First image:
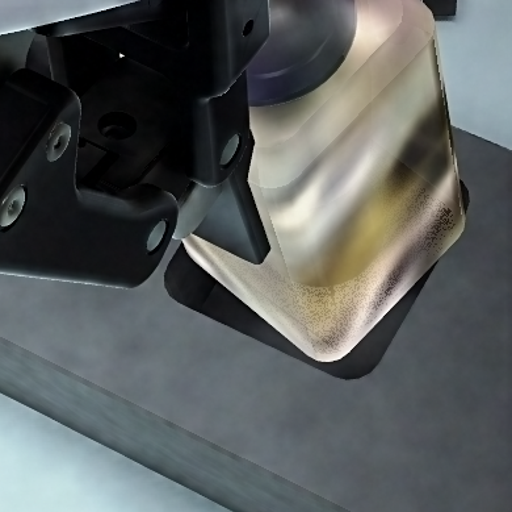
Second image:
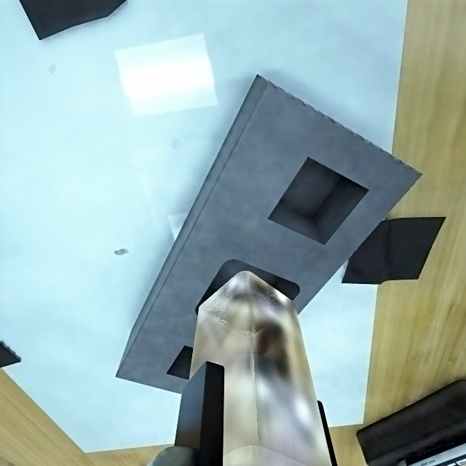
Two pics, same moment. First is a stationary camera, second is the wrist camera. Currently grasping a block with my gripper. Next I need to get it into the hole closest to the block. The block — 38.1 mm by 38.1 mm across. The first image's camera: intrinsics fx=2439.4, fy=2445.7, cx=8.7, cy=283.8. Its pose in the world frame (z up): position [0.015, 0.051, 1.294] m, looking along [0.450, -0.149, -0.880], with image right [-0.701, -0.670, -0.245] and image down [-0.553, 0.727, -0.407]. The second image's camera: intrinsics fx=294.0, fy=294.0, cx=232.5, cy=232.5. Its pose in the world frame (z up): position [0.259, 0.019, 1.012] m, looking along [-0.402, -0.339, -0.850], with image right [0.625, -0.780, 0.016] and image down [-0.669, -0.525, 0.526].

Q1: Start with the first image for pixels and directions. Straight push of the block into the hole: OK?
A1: Not yet. Roll the block 14° counterclockwise, as seen from its rear end. Then push it straight in.

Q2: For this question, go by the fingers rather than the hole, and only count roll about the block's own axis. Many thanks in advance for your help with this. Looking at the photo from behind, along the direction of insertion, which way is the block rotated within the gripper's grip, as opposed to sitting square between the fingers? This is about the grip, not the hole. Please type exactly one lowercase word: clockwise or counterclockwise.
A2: clockwise

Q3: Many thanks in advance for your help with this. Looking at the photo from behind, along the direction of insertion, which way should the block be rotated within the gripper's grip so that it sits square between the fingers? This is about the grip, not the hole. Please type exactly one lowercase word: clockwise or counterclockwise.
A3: counterclockwise
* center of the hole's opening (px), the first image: (315, 238)
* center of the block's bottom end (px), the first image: (323, 233)
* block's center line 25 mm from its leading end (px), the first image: (306, 173)
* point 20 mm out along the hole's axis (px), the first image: (299, 189)
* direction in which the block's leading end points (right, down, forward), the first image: [0.23, 0.39, 0.89]
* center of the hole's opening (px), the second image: (246, 301)
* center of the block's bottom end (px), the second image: (246, 306)
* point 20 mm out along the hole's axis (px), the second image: (248, 332)
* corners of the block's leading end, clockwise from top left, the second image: (194, 308), (244, 265), (299, 304), (248, 340)
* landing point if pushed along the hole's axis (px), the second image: (246, 303)
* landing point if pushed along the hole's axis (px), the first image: (325, 238)

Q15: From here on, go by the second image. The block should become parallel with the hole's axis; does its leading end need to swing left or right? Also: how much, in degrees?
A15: left, 1°
